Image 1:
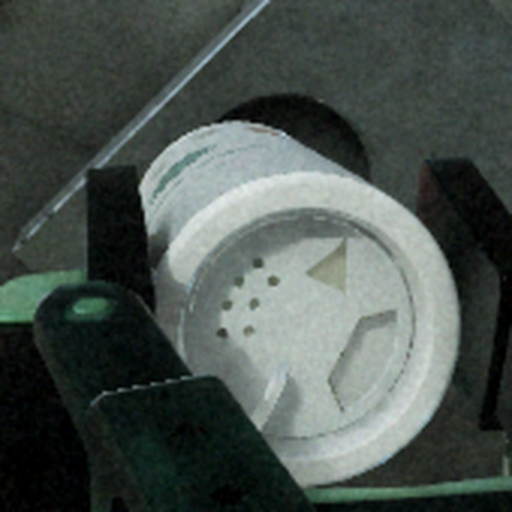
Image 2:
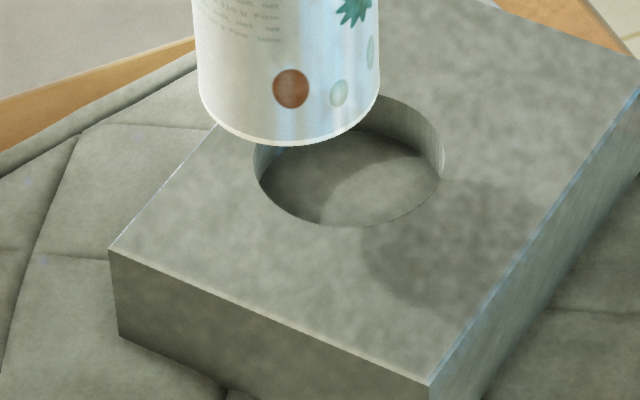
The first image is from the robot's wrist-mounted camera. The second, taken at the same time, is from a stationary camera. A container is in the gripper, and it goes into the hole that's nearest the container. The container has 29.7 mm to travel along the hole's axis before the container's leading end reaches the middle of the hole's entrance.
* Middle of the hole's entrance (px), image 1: (284, 196)
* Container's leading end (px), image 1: (235, 225)
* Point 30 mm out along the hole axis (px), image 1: (305, 215)
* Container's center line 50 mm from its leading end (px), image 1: (267, 279)
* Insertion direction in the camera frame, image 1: [0.01, -0.15, 0.99]
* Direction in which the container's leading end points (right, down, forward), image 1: [0.01, -0.17, 0.99]
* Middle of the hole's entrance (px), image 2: (348, 157)
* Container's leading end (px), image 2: (289, 83)
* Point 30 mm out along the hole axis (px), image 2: (346, 64)
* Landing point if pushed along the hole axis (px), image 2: (294, 175)
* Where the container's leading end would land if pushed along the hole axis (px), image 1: (222, 205)
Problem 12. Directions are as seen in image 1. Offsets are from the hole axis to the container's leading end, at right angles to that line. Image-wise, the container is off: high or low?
Low
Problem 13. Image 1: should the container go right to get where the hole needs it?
yes
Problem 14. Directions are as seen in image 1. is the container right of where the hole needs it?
no
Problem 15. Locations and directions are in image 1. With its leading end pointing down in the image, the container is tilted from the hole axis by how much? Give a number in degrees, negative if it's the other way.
-1
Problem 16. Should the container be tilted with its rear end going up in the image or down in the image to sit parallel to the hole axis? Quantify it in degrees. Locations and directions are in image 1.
Up, 1°
